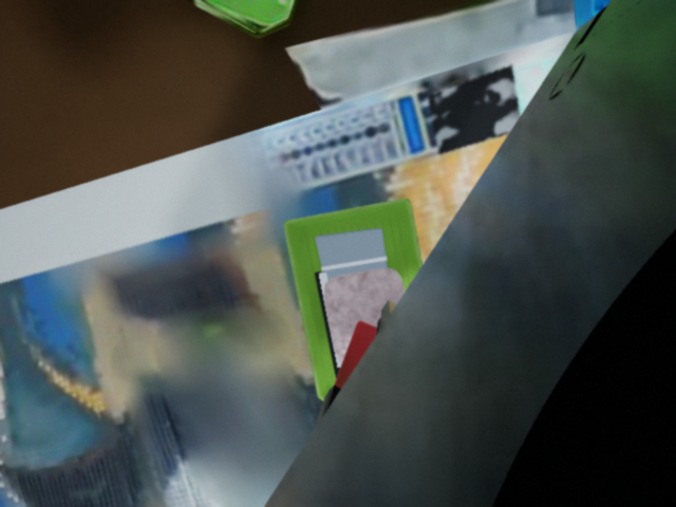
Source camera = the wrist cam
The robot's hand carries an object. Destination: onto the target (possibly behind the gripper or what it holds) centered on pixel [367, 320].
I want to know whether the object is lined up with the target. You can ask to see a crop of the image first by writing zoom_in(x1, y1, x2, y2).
zoom_in(220, 190, 450, 420)
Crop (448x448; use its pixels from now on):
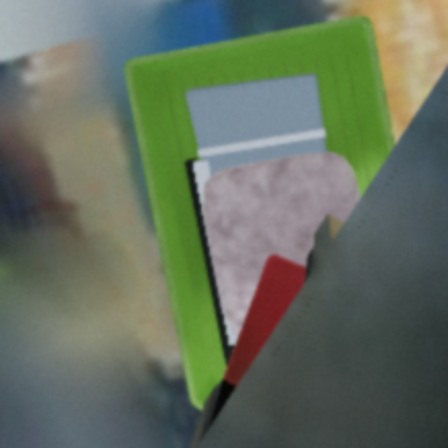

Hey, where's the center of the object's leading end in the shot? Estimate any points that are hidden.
(316, 344)

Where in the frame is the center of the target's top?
(287, 253)

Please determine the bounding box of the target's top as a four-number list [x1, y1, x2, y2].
[200, 160, 374, 341]

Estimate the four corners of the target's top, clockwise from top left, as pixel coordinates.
(200, 183), (345, 160), (374, 323), (232, 341)

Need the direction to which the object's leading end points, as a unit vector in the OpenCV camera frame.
[0.14, -0.15, 0.98]

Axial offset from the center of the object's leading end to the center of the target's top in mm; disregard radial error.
34.8 mm

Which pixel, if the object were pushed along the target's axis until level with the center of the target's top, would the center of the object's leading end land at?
(325, 270)

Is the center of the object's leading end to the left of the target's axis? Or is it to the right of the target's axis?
Right

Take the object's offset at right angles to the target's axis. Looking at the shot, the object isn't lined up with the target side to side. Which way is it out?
Right

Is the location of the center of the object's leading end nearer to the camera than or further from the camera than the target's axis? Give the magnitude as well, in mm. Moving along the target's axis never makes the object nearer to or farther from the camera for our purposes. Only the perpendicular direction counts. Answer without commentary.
Further, 1.9 mm

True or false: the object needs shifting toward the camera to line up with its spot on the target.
True
